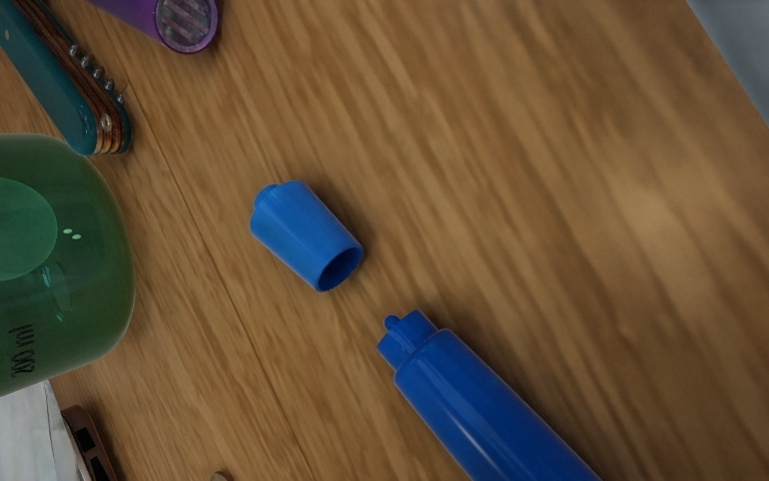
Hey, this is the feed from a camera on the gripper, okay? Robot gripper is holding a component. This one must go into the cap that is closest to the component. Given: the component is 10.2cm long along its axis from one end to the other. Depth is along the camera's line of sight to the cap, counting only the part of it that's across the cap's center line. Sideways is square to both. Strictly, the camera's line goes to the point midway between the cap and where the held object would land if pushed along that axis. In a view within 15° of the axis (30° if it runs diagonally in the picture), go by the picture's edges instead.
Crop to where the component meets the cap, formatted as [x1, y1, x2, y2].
[280, 181, 580, 481]
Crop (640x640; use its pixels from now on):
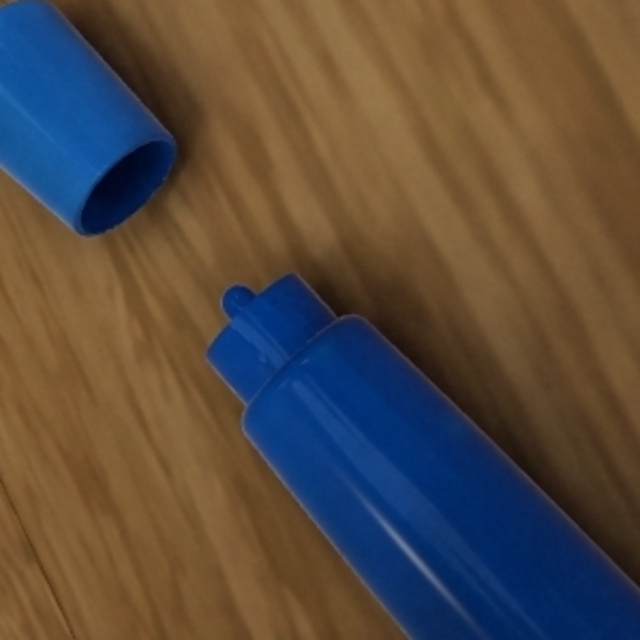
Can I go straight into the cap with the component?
Not yet. Swing the component's rear end 3° up in the image and 2° closer to the camera, pivoting on its leading end. Then guide it straight in.
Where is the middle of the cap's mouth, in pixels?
(127, 187)
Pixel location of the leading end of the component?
(227, 289)
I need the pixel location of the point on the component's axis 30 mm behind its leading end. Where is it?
(446, 529)
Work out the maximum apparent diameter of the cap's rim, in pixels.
123 px
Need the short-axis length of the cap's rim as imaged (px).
48 px
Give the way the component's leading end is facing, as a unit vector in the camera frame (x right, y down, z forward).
[-0.66, -0.67, 0.33]
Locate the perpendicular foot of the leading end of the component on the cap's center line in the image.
(229, 287)
